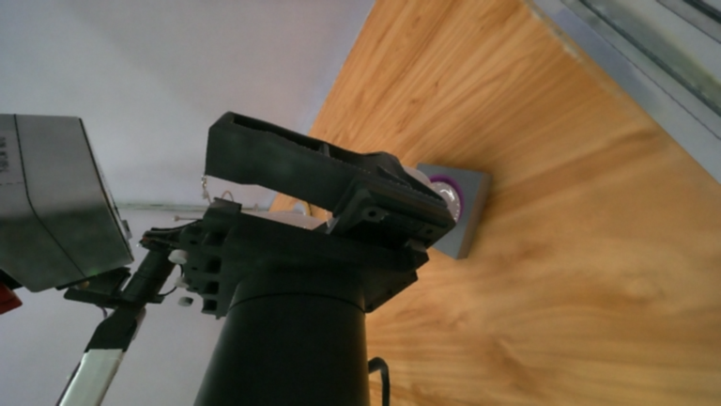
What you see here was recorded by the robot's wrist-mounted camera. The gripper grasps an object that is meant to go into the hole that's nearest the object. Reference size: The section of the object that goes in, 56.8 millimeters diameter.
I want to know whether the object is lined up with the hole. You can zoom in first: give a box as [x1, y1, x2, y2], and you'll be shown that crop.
[410, 170, 520, 280]
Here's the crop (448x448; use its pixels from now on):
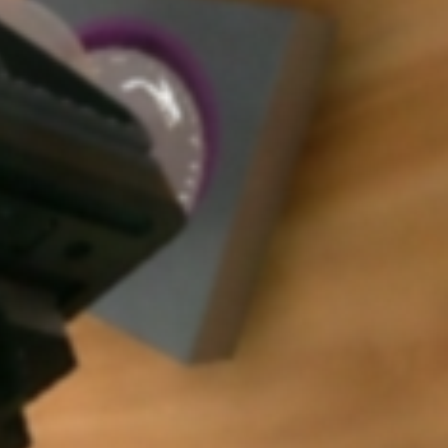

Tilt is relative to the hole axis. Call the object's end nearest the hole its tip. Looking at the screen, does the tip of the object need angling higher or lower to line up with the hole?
Higher

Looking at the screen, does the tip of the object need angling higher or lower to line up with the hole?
Higher

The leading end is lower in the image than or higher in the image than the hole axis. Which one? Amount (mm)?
Lower, 5.8 mm

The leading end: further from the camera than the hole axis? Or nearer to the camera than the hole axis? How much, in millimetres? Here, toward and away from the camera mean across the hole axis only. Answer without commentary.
Nearer, 12.3 mm

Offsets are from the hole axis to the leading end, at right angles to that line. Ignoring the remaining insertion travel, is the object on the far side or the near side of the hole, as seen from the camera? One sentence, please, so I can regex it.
It is on the near side.
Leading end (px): (106, 157)
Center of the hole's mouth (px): (103, 136)
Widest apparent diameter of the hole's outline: 217 px
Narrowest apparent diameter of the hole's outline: 186 px
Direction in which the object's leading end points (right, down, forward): [0.84, 0.11, 0.54]
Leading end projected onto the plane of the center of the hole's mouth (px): (140, 160)
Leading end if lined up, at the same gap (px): (69, 133)
